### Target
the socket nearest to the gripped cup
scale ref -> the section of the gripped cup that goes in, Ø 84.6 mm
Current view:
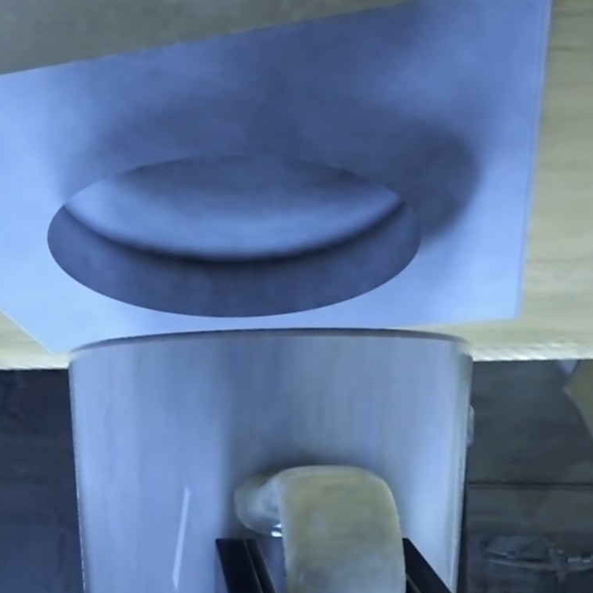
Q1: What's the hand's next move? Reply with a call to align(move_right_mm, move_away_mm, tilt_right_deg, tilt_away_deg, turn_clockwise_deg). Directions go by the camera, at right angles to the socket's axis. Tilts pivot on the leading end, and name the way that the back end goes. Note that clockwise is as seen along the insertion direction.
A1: align(-8.0, 13.6, -1, -14, 0)
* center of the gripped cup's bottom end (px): [264, 347]
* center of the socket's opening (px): [230, 250]
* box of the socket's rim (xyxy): [48, 155, 420, 317]
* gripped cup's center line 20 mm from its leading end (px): [264, 441]
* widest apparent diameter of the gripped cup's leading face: 406 px
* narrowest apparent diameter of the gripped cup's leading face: 35 px
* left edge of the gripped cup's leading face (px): [68, 351]
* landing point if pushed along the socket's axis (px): [267, 223]
